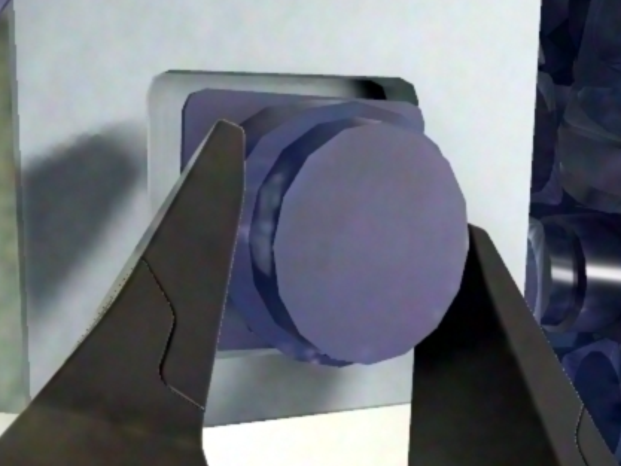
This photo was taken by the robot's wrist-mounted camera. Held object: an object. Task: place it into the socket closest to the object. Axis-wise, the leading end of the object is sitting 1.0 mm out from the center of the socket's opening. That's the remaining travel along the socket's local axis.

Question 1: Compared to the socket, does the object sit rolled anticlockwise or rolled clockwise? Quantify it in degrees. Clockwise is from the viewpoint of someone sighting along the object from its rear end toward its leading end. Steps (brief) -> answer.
Across its leading end, its midline runs from (296, 343) to (307, 95)
Matched to the socket, that would run from (300, 343) to (303, 95)
So it's rolled about 2° clockwise
Answer: clockwise, 2 degrees
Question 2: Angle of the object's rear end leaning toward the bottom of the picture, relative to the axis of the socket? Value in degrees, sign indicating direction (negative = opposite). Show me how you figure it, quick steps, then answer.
Leading end at (301, 222)
20 mm back along its center line: (349, 237)
If it were straight, that would be at (347, 238)
The difference has a component of 1.2 px toward the top of the picture
At about 6.65 px/mm, that's 1.2 / 6.65 = 0.2 mm
Its rear end leans asin(0.2 / 20) = 1° that way, so its leading end points toward the bottom of the picture
Answer: -1
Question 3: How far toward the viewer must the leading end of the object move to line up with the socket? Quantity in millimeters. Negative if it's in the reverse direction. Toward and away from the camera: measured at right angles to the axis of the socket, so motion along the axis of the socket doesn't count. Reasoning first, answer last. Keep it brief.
Leading end at (301, 222), socket at (289, 217)
Gap along the axis ≈ 1.0 mm
Pushed straight in, it lands at (299, 221)
Its miss has a component of 11.6 px away from the viewer
Scale that way ≈ 5.4 px/mm
Offset = 11.6 / 5.4 = 2.1 mm
Answer: 2.1
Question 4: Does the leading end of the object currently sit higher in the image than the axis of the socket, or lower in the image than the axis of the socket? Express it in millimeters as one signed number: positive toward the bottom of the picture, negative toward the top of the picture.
0.2
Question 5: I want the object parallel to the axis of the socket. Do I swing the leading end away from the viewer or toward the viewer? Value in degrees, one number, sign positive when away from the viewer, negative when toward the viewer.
1
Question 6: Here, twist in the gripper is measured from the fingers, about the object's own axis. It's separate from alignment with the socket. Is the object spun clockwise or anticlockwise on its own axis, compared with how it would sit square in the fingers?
anticlockwise
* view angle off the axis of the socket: 20 degrees
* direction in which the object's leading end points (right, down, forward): [-0.37, -0.15, 0.92]
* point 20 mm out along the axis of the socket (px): (333, 232)
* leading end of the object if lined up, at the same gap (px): (291, 217)
